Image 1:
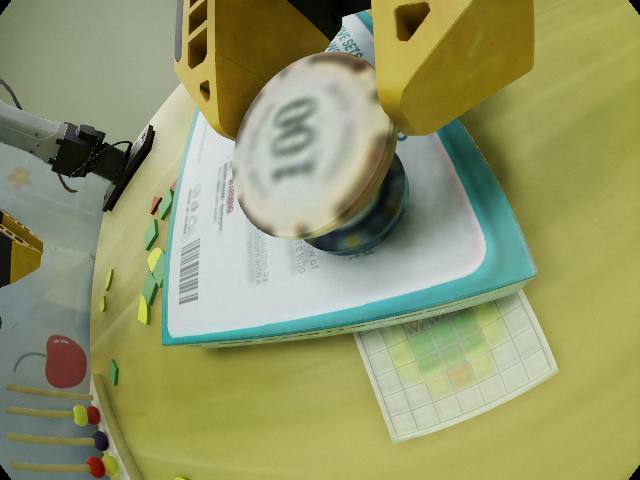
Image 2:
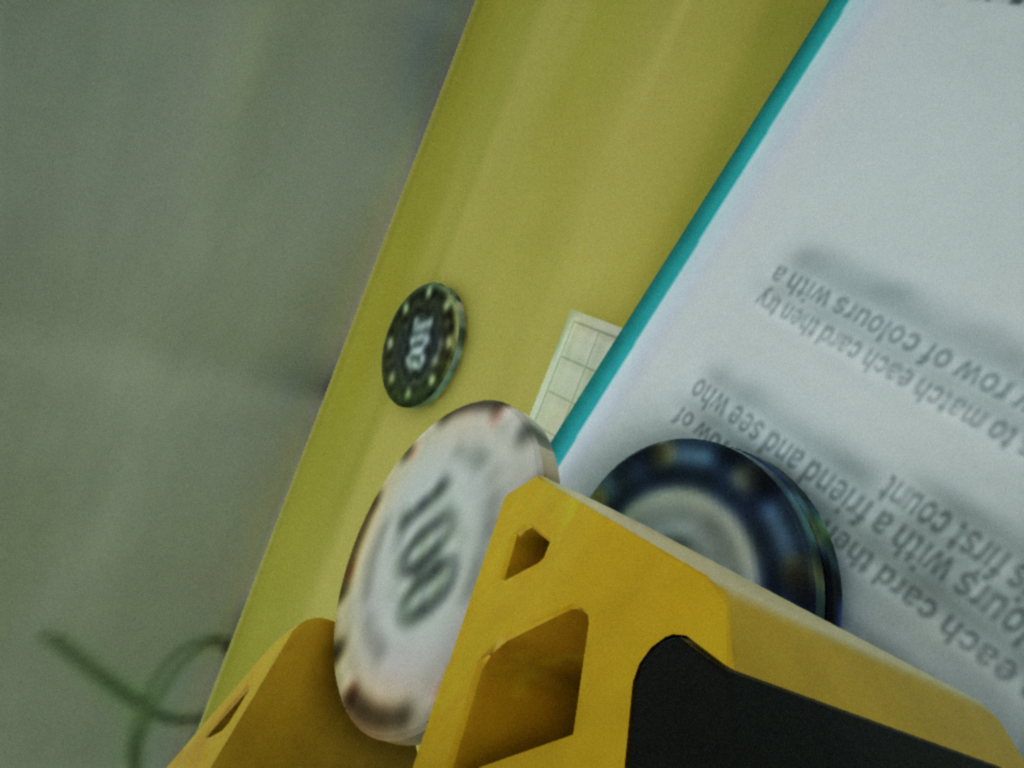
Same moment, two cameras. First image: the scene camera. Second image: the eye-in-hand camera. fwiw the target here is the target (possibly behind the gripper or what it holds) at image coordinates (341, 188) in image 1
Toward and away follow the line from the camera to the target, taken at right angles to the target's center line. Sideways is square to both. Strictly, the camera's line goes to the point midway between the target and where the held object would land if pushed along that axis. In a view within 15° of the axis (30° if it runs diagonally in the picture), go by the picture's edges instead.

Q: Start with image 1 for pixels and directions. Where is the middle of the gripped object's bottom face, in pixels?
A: (304, 140)

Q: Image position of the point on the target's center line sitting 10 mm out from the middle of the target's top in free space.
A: (325, 172)

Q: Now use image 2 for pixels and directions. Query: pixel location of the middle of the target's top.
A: (670, 584)

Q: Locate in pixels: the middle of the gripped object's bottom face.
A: (447, 563)

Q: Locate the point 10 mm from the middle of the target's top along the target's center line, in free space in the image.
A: (622, 579)

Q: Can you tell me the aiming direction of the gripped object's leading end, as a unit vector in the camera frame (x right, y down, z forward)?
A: [0.76, 0.43, 0.49]

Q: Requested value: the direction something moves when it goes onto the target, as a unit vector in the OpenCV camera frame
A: [0.73, 0.23, 0.64]

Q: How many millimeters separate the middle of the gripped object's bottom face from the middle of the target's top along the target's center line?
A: 30.6 mm

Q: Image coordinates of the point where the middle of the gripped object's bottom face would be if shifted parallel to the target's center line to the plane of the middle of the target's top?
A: (615, 580)

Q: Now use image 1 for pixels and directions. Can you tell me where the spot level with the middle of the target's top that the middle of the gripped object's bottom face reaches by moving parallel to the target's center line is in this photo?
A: (364, 201)

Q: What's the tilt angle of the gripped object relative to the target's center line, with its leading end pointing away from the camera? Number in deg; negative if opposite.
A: +8

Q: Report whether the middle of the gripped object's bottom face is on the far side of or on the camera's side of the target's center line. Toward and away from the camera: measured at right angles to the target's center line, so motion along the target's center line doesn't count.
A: camera's side

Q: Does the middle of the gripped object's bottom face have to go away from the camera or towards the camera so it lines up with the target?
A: away

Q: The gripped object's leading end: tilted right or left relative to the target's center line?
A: right
